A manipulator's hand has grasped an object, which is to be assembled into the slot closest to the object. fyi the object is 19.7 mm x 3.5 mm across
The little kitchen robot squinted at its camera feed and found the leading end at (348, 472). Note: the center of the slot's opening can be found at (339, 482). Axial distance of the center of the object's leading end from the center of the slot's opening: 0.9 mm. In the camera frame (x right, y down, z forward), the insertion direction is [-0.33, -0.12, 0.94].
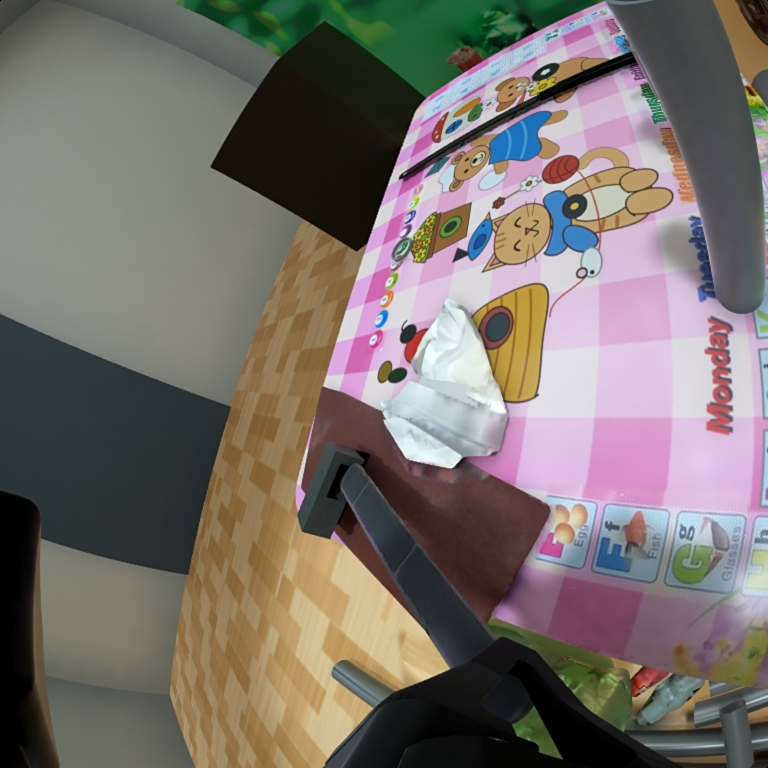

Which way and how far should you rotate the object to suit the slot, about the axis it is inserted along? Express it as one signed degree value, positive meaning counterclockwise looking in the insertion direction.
+10°

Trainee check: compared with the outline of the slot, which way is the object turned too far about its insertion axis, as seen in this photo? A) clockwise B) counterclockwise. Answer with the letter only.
A

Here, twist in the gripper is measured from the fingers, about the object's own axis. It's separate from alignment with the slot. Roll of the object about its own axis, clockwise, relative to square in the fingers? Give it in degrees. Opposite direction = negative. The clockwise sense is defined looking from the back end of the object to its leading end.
9

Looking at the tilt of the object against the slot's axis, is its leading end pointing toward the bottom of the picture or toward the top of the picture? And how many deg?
5° up

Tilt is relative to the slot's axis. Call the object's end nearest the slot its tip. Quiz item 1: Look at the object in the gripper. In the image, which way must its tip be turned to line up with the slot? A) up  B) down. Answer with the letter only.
B

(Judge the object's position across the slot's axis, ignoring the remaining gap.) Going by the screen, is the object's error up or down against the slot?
The error is up on the screen.

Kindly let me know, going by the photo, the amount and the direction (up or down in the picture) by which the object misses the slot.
Up, 6.6 mm

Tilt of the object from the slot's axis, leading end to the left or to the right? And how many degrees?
1° left

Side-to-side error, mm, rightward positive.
5.8 mm

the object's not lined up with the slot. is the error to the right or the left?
to the right
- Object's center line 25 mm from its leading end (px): (359, 489)
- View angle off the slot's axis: 25°
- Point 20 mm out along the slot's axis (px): (346, 494)
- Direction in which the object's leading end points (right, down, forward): [-0.34, -0.20, 0.92]
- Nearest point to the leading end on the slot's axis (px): (339, 482)
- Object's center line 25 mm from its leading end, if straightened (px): (358, 486)
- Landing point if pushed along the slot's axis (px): (347, 472)
